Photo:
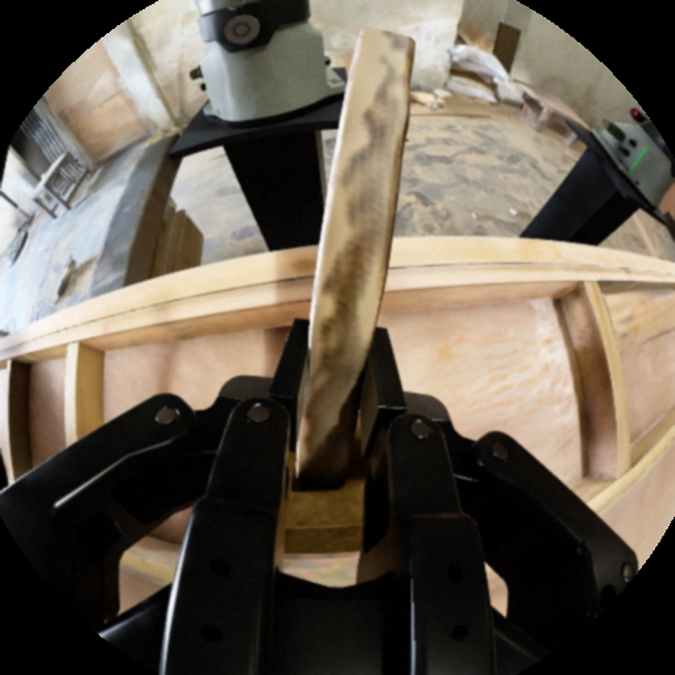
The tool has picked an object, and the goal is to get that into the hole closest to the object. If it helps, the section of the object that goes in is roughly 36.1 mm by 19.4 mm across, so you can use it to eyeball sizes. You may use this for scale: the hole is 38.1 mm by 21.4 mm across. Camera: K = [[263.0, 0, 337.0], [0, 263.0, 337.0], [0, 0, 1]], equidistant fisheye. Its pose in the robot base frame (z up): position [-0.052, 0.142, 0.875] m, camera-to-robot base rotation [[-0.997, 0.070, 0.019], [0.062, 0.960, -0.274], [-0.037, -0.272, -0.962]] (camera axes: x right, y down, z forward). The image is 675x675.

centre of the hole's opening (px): [320, 458]
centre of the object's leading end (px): [319, 450]
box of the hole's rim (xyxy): [289, 431, 345, 491]
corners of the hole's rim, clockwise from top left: [300, 434], [343, 431], [345, 489], [289, 491]
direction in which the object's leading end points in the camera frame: [-0.14, 0.94, 0.30]
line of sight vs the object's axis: 47.8°
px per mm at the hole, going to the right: 2.3
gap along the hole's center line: 3.2 mm
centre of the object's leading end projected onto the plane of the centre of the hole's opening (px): [320, 456]
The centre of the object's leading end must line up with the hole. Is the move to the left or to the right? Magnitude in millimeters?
left, 0.4 mm
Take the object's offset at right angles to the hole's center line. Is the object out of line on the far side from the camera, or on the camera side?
On the far side from the camera, 1.7 mm.
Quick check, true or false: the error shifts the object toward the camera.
False
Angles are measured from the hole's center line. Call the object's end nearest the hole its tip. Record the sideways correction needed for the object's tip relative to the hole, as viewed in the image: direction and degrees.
Right, 14.6°
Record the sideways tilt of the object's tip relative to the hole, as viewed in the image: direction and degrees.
Left, 14.6°
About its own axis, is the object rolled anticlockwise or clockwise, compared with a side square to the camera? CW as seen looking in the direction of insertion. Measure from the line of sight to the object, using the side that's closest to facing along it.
anticlockwise
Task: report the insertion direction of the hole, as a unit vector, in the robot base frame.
[-0.05, 0.85, -0.52]
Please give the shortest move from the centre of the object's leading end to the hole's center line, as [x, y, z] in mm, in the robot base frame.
[0.1, 0.9, 1.5]
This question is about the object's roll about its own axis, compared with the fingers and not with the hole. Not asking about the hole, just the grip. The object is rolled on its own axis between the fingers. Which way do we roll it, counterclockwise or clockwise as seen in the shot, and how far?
Clockwise, 3.5°
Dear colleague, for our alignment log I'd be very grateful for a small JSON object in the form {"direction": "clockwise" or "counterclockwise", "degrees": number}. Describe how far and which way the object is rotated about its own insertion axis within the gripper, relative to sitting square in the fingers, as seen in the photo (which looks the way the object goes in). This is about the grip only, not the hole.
{"direction": "counterclockwise", "degrees": 3.5}
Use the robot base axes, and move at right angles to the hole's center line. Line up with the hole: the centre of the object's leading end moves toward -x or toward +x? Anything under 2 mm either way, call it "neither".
neither
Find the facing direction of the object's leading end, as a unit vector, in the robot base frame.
[0.22, 0.82, -0.54]
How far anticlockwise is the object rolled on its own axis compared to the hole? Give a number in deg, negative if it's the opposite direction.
4.5
